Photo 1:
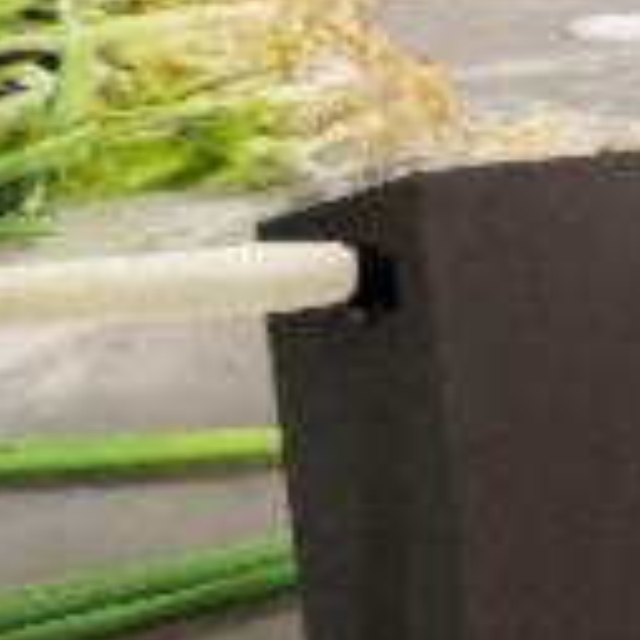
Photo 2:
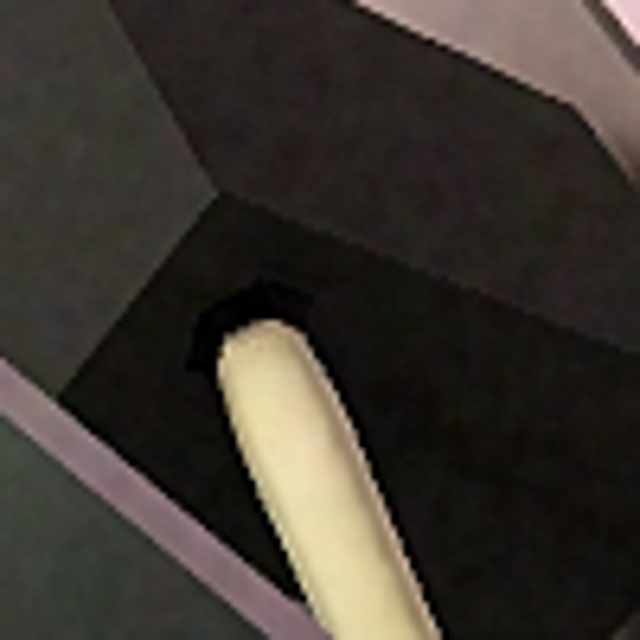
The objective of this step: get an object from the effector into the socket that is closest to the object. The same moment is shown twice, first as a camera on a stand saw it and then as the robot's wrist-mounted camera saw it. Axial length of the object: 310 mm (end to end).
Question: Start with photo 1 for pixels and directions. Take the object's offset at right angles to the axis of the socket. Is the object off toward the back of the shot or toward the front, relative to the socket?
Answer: Toward the front
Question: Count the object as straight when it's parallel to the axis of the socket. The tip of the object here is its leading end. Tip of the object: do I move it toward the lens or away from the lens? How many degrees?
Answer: Away from the lens, 3.4°
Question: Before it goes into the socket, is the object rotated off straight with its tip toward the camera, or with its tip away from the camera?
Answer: It's rotated with its tip toward the camera.
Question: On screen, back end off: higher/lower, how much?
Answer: Higher, 2.2°
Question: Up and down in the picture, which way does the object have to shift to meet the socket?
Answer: Down
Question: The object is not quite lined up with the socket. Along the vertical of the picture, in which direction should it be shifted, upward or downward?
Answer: Downward
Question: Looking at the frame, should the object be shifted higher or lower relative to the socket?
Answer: Lower
